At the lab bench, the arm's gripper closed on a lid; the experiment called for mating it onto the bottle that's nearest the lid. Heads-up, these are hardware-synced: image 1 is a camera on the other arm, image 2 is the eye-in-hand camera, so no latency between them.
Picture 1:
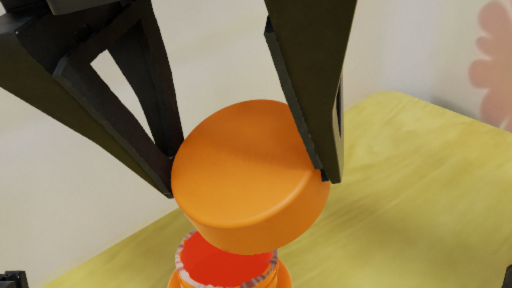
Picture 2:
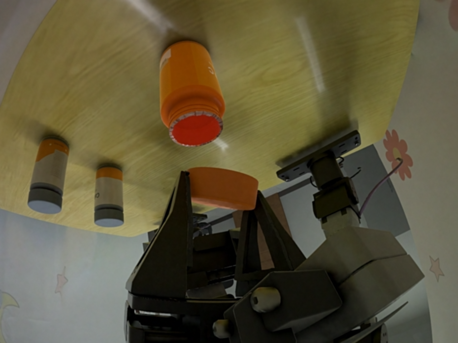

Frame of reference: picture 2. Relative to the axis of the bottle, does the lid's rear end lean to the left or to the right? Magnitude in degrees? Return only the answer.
21.3° left

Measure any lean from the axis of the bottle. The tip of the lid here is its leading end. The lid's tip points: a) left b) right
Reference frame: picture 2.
b

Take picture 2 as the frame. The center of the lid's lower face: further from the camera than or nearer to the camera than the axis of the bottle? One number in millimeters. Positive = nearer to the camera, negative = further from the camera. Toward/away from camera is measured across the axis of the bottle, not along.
-11

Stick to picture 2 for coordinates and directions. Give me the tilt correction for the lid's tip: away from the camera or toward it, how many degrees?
Away from the camera, 11.8°

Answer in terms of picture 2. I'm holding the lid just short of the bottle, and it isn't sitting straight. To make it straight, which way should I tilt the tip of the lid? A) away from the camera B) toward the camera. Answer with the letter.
A
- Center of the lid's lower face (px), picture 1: (258, 187)
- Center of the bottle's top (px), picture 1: (227, 251)
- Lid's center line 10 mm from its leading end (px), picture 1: (249, 171)
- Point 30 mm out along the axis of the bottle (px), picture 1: (221, 191)
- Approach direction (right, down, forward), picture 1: [0.04, 0.84, 0.55]
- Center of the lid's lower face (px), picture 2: (222, 178)
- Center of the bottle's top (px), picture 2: (196, 131)
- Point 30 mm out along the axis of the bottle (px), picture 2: (203, 166)
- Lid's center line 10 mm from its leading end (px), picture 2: (220, 192)
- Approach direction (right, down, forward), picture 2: [-0.22, -0.87, 0.44]
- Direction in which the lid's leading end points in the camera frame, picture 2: [0.15, -0.96, 0.26]
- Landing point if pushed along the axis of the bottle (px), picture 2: (212, 136)
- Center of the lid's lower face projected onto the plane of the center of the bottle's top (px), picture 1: (262, 263)

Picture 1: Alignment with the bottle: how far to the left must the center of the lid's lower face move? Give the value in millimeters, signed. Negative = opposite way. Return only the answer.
13

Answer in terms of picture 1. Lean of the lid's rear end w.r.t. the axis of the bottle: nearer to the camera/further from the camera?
Nearer
